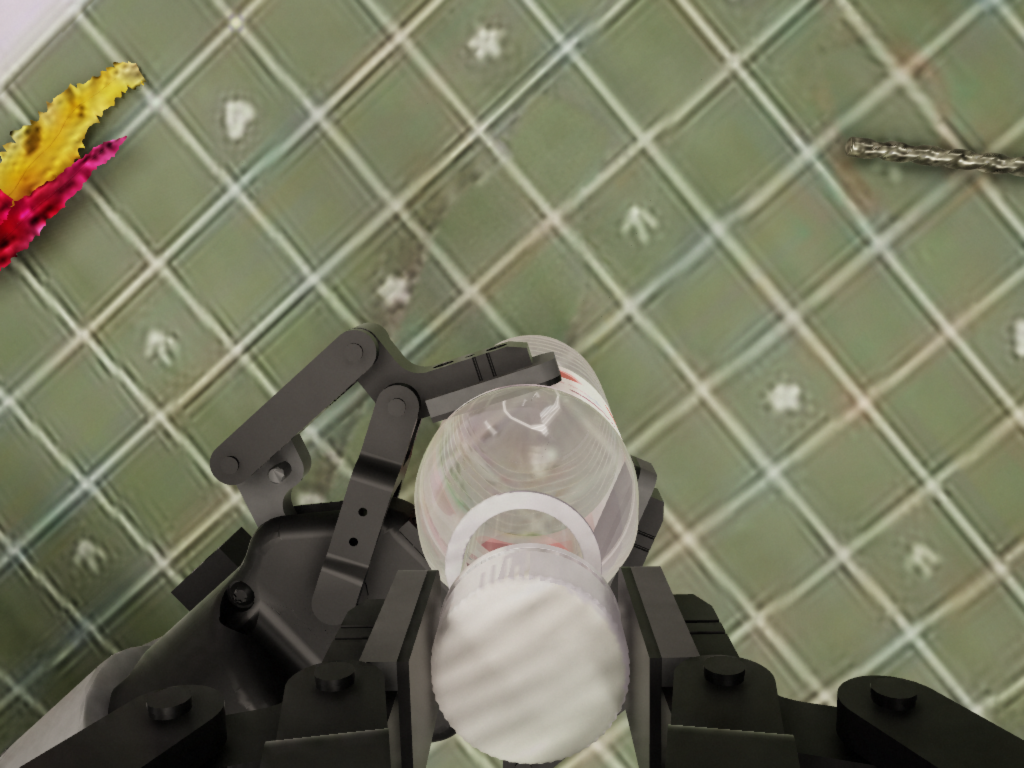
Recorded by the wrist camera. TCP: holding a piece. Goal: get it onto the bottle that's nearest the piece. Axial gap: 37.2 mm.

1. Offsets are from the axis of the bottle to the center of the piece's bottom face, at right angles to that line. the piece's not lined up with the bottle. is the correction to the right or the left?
to the left
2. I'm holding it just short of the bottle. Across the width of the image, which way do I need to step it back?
To the left.
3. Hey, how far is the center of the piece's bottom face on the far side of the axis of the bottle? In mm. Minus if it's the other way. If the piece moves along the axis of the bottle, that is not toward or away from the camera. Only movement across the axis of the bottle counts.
-2.5
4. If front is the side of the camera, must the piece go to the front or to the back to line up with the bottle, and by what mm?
To the back, 2.5 mm.
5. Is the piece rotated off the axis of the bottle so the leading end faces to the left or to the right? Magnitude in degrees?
0°
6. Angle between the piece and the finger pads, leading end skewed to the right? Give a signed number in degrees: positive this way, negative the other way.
0
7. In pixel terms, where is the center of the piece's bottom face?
(530, 630)
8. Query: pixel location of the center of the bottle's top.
(523, 567)
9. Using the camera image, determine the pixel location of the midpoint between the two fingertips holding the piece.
(529, 638)
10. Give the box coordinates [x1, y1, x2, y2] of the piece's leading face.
[439, 543, 621, 715]
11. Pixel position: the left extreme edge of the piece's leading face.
(439, 627)
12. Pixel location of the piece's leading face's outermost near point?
(533, 542)
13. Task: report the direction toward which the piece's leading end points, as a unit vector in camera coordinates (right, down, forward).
[0.02, -0.15, 0.99]
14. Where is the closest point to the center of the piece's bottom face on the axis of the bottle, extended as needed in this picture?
(519, 643)
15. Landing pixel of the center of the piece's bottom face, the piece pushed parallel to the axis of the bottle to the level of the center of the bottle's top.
(531, 556)
